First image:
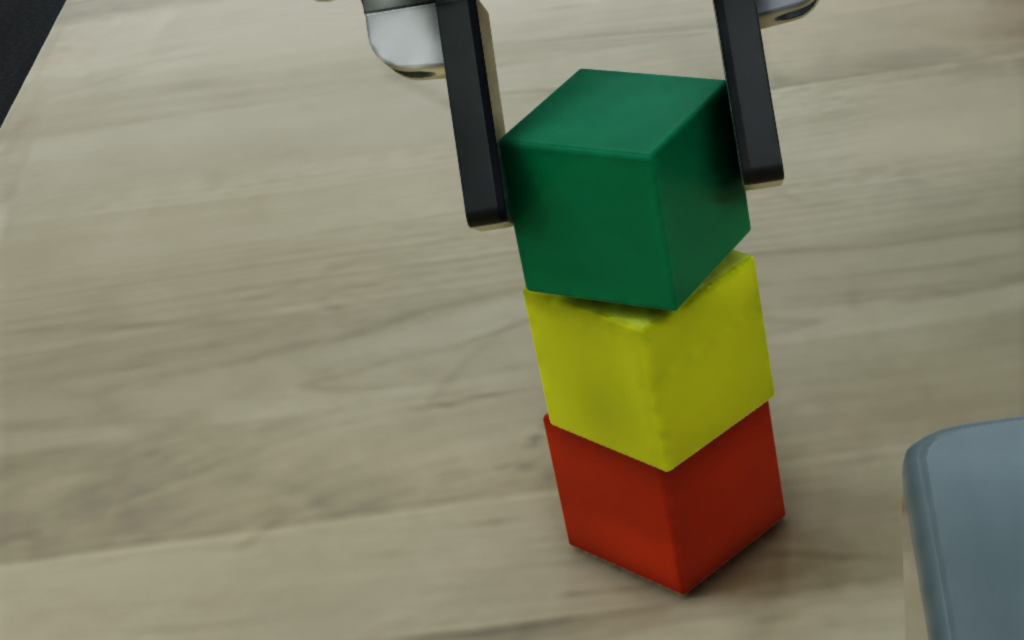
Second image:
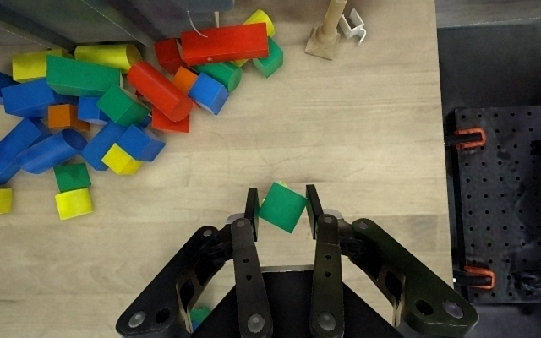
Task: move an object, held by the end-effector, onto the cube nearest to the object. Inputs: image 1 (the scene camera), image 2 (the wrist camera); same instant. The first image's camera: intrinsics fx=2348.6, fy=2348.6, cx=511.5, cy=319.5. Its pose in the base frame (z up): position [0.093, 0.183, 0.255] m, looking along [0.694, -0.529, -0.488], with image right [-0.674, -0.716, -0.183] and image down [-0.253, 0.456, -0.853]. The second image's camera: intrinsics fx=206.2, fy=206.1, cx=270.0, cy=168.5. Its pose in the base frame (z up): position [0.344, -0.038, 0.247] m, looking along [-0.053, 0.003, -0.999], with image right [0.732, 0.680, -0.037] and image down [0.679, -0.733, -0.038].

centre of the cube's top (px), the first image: [637, 270]
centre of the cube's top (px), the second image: [283, 204]
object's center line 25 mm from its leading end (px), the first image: [617, 132]
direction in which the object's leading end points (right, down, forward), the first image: [0.18, 0.86, 0.49]
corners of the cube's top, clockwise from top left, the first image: [519, 286], [632, 215], [756, 254], [642, 331]
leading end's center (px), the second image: [282, 202]
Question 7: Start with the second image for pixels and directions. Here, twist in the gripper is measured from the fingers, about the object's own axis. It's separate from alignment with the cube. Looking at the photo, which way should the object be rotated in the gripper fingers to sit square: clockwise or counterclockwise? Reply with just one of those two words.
counterclockwise
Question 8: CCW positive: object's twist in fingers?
-30°
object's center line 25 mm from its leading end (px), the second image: [282, 206]
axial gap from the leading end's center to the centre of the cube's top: 3 mm
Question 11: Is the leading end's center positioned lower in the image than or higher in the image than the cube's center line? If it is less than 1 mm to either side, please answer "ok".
higher
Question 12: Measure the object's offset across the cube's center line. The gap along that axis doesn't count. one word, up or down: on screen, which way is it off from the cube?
up
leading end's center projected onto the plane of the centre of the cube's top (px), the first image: [642, 274]
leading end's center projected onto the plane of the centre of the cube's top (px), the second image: [282, 202]
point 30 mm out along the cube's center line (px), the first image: [609, 116]
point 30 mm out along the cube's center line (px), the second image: [284, 209]
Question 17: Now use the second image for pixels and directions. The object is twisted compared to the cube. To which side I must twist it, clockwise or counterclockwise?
Clockwise
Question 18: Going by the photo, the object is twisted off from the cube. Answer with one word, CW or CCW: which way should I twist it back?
CW
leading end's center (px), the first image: [639, 261]
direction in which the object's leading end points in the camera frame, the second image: [0.04, 0.04, 1.00]
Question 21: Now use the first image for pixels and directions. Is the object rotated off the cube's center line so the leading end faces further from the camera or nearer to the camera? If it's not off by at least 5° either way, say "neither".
neither
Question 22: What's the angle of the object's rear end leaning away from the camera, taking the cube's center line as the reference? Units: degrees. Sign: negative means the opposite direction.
0
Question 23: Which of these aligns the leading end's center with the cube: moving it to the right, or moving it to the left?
left
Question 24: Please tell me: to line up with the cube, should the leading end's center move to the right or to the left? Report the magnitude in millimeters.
left, 1 mm
